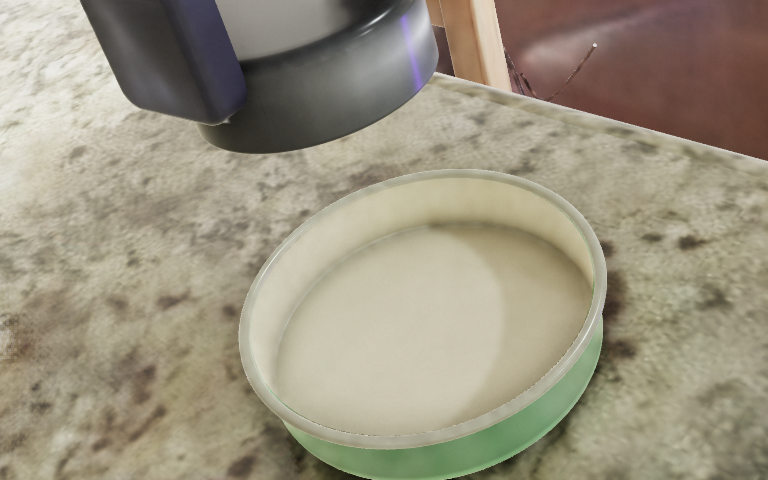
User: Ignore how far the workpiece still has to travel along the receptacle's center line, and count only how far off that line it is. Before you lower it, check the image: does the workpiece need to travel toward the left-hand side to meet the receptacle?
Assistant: No
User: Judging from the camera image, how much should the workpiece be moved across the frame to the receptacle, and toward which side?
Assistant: 4.8 mm toward the right
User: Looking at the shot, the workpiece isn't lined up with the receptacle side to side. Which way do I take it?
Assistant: Right
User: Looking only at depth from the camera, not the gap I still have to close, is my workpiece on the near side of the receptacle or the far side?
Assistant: It's on the near side.
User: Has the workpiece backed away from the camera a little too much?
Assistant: No
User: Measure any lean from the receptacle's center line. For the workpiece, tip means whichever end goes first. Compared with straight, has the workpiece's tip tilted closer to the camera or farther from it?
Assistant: Closer to the camera.
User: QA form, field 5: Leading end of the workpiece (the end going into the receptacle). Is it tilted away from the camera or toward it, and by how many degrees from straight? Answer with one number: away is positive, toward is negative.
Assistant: -6°
